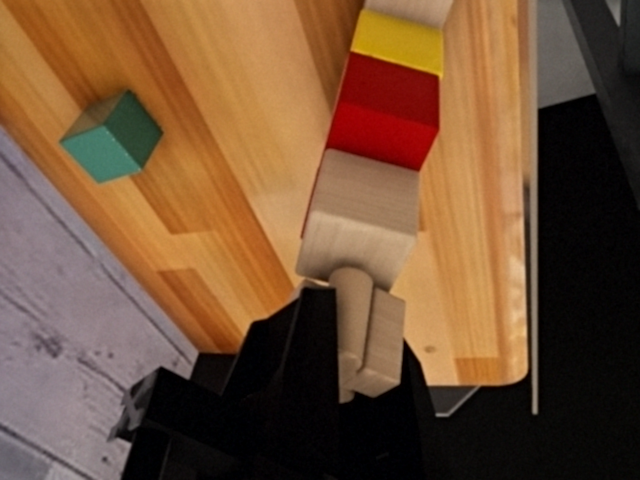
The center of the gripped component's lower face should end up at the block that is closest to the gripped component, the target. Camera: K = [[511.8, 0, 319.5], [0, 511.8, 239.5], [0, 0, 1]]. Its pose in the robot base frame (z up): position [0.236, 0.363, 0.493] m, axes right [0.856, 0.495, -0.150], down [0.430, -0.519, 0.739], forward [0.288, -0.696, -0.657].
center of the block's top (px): (351, 260)
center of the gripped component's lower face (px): (347, 296)
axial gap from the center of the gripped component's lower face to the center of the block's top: 3.3 mm
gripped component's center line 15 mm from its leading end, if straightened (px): (341, 340)
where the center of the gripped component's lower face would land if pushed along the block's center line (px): (348, 287)
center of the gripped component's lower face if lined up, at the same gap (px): (350, 269)
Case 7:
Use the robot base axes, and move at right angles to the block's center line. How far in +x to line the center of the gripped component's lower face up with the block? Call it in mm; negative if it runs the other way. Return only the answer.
-6.3
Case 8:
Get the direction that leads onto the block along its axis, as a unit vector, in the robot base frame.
[0.00, 0.00, -1.00]
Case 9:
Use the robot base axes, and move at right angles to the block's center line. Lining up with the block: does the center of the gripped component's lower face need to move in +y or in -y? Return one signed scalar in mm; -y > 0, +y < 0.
-11.4
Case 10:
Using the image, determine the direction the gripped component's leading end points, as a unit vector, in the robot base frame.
[0.01, 0.04, -1.00]
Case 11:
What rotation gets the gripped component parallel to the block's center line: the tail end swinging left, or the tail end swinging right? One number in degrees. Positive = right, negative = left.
1.4
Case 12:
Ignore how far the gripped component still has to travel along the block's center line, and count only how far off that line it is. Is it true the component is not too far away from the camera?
No
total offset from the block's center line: 13.1 mm
